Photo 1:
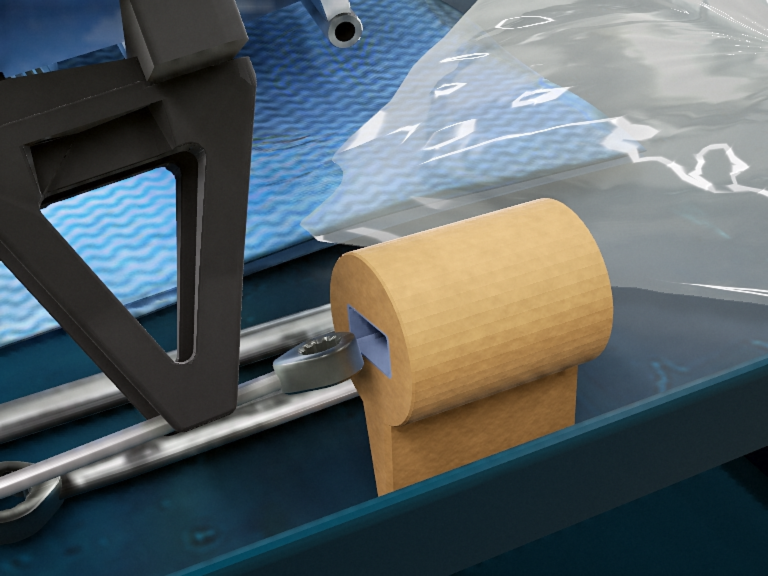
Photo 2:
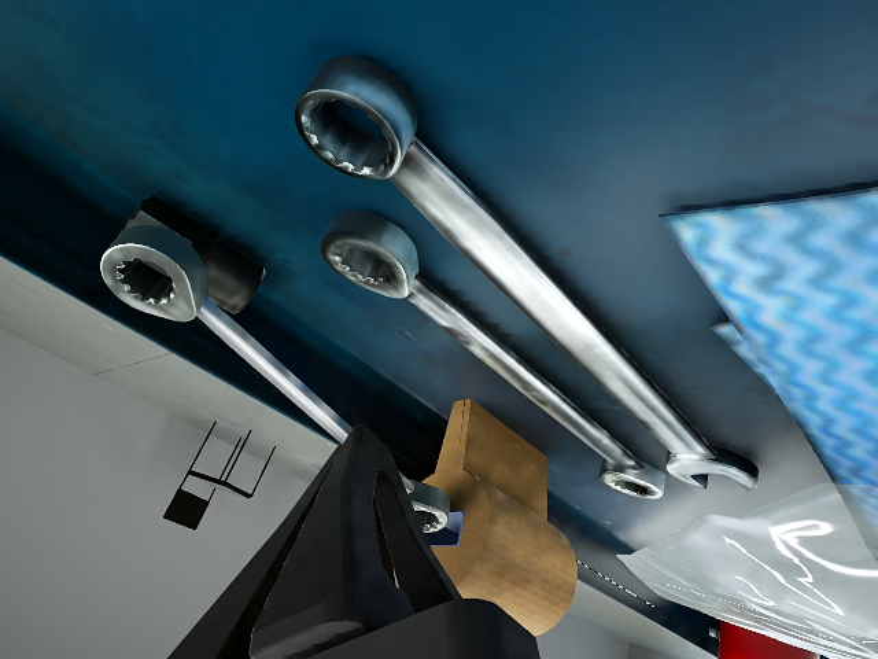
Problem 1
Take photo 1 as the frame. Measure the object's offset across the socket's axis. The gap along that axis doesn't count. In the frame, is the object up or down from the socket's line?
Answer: It's down from the line in the frame.
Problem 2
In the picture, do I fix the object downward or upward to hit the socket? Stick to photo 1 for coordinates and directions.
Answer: Fix it upward in the picture.
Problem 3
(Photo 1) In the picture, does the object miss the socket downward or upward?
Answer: It misses downward in the picture.
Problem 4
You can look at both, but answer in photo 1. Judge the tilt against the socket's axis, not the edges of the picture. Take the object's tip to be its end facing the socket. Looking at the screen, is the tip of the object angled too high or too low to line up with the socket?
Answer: Too high
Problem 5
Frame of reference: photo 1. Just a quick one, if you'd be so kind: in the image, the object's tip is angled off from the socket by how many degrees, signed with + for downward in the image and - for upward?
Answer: -4°
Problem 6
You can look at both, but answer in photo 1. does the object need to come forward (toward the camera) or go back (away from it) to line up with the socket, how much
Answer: forward, 2.1 mm
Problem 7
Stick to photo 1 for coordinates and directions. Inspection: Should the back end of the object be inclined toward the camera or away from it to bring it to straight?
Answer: The back end should be inclined 8° toward the camera.
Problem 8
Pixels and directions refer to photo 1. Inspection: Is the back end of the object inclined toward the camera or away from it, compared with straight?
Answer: The back end is inclined 8° away from the camera.
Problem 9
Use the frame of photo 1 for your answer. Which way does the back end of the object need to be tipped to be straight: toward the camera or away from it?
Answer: The back end needs to be tipped toward the camera.
